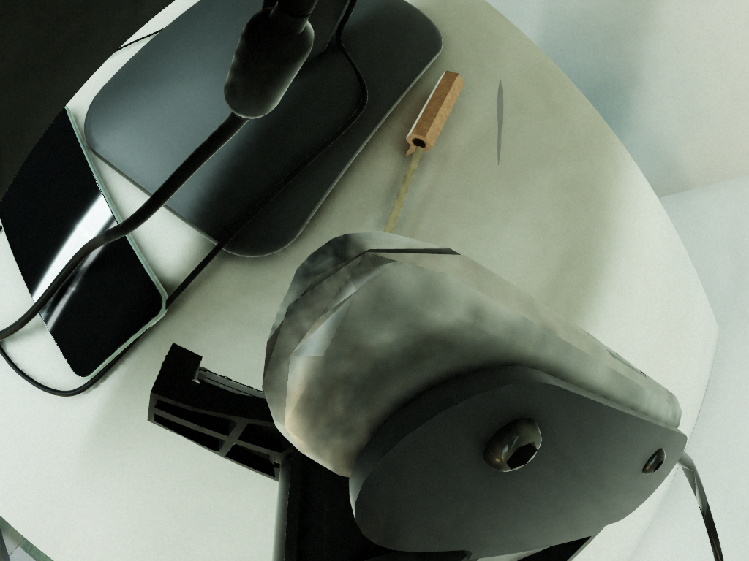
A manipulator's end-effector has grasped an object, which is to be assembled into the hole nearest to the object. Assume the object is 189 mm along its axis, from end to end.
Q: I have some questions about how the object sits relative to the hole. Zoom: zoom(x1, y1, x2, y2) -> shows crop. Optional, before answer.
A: zoom(380, 110, 480, 210)
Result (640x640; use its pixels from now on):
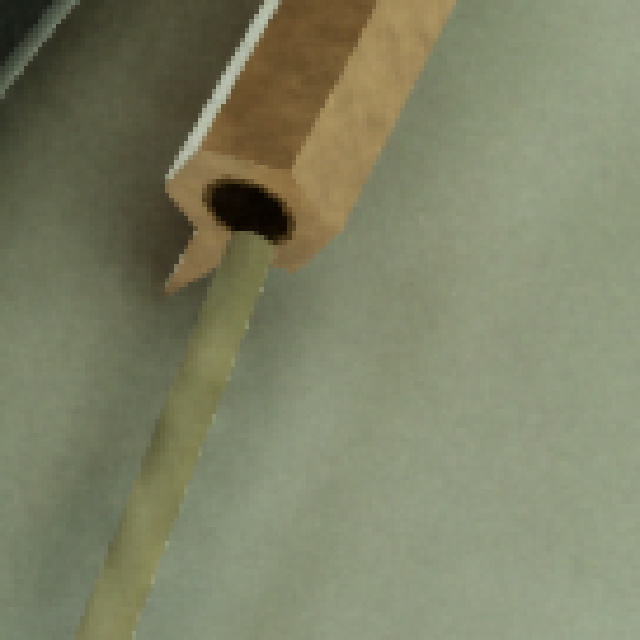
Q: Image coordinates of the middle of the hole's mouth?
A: [249, 211]
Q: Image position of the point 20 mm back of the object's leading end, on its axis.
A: [181, 431]
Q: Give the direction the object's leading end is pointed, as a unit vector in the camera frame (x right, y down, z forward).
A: [0.35, -0.93, 0.11]
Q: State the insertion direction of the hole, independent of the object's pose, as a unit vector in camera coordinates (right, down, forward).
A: [0.43, -0.88, 0.20]
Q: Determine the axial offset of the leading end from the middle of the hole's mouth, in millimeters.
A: 3 mm
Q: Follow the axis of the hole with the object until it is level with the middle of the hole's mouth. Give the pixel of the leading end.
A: [263, 222]
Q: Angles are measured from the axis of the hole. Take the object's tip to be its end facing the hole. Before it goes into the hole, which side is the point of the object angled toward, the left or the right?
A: It's angled toward the left.
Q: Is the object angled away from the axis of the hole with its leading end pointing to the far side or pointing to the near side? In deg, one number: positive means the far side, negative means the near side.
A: -5
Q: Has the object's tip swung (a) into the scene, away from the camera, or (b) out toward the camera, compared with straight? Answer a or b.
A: b
